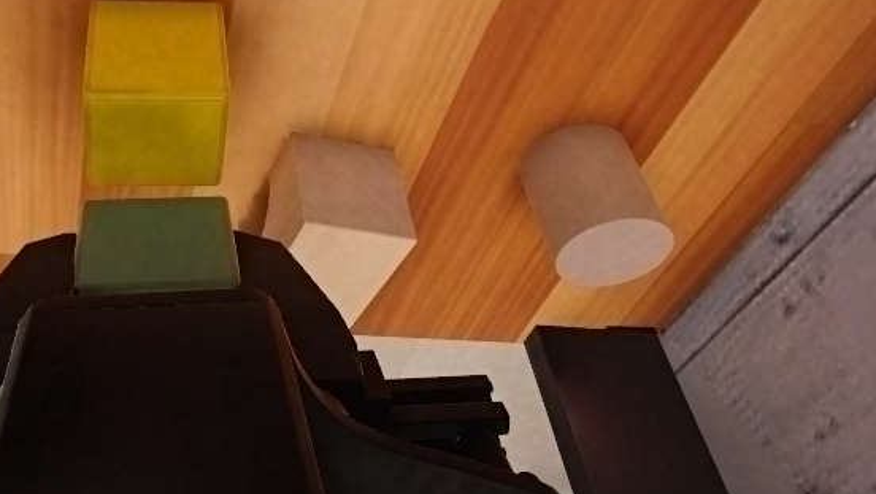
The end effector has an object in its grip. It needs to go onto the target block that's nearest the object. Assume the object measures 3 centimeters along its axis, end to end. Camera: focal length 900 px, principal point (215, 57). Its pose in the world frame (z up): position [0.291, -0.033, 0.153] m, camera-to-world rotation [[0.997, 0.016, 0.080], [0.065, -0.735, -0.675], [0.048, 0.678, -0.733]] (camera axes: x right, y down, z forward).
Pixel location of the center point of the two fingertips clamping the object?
(157, 286)

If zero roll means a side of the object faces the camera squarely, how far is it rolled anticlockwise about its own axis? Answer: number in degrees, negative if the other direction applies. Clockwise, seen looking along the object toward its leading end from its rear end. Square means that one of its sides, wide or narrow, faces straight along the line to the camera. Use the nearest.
1

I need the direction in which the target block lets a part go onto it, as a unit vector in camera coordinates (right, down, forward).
[-0.05, -0.68, 0.73]

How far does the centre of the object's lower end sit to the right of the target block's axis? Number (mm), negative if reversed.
0

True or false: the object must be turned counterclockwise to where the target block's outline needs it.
False

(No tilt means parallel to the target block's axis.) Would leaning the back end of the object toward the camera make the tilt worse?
Yes

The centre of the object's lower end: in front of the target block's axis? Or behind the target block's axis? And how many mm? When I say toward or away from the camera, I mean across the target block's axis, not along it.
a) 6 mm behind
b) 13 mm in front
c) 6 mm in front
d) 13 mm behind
d

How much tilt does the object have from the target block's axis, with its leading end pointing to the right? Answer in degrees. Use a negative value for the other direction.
0

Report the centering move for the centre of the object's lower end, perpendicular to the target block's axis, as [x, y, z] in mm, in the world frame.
[-0.5, 12.7, 0.0]

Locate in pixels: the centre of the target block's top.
(155, 144)

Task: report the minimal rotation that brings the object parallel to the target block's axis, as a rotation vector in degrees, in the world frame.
[20, 0, 0]

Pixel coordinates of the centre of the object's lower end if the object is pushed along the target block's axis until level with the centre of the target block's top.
(156, 184)

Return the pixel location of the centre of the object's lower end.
(156, 256)

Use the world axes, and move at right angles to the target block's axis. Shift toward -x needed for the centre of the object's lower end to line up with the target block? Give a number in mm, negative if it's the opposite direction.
0

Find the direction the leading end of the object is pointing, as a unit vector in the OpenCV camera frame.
[-0.07, -0.38, 0.92]

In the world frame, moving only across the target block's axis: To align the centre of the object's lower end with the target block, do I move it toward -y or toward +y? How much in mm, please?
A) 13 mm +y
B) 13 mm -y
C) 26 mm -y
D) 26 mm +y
A

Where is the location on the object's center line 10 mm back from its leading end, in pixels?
(156, 287)

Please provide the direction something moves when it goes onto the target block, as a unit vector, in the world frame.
[0.00, 0.00, -1.00]
